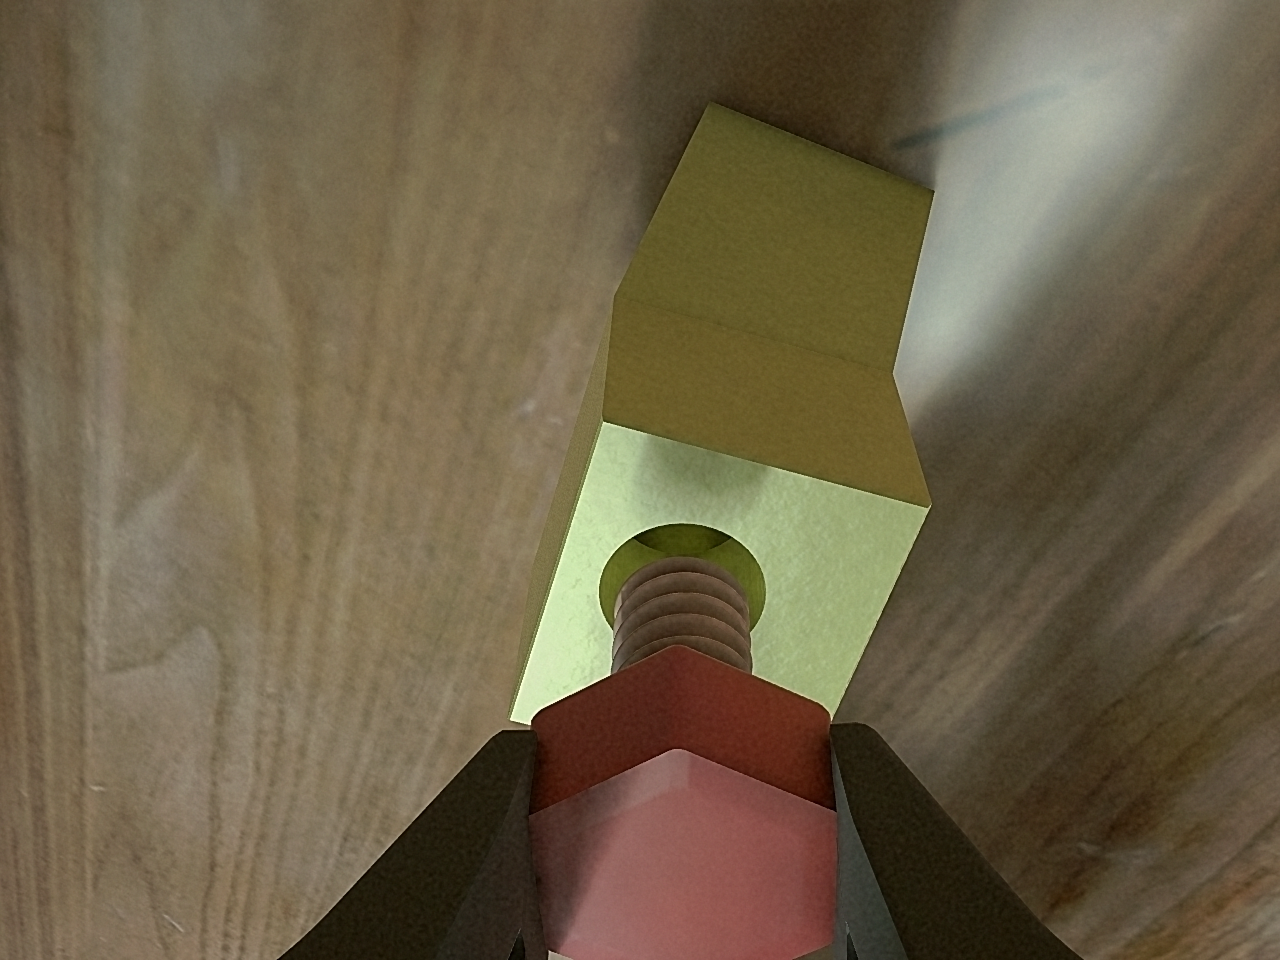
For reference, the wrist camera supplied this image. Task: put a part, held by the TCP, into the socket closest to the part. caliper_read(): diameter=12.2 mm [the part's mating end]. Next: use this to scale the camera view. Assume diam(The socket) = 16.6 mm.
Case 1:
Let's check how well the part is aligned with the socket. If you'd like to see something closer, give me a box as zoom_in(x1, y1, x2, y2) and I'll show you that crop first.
zoom_in(340, 210, 1090, 960)
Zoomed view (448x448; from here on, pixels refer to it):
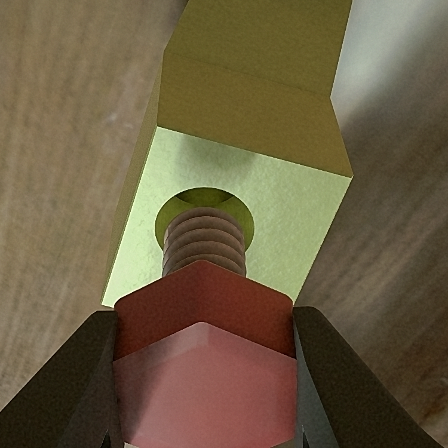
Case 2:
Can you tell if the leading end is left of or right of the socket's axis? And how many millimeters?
left, 0.1 mm
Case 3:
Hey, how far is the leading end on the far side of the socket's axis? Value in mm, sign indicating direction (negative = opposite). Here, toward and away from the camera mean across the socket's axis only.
-5.5
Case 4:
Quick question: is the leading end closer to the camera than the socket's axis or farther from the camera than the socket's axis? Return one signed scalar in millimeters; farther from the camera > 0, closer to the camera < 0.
-5.5
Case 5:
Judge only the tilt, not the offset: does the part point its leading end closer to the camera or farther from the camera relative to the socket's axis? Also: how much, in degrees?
closer, 1°
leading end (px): [204, 236]
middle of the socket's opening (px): [204, 229]
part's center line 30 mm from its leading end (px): [204, 382]
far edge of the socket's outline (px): [204, 269]
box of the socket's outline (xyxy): [154, 187, 254, 269]
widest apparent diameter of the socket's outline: 100 px
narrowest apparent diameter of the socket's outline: 82 px
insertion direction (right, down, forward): [0.02, -0.50, 0.87]
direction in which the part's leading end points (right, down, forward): [0.02, -0.52, 0.85]
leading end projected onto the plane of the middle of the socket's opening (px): [203, 201]
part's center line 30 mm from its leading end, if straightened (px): [204, 378]
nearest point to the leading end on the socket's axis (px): [204, 265]
